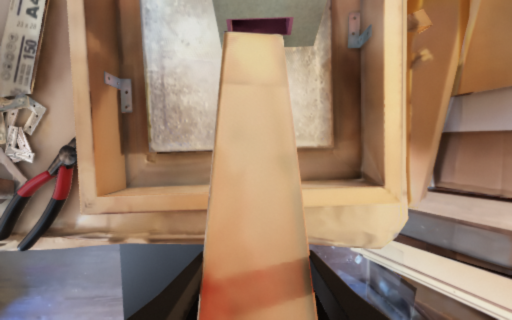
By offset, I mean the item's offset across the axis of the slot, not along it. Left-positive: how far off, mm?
6 mm
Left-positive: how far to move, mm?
-6 mm
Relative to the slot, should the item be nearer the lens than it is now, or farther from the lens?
Nearer
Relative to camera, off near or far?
Far
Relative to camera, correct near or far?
Near
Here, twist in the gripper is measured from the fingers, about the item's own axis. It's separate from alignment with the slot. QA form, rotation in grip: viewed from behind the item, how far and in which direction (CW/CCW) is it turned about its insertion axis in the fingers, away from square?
5° CW
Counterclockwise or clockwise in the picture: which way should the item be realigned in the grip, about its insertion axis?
counterclockwise
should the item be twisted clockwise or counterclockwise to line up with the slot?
counterclockwise
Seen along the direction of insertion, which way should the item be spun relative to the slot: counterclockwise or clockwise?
It should be spun counterclockwise.
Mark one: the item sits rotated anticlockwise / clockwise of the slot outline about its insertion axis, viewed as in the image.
clockwise
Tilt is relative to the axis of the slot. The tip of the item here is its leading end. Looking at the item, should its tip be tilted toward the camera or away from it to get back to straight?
toward
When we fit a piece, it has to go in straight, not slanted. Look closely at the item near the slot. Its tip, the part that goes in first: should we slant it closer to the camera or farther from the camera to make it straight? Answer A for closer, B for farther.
A
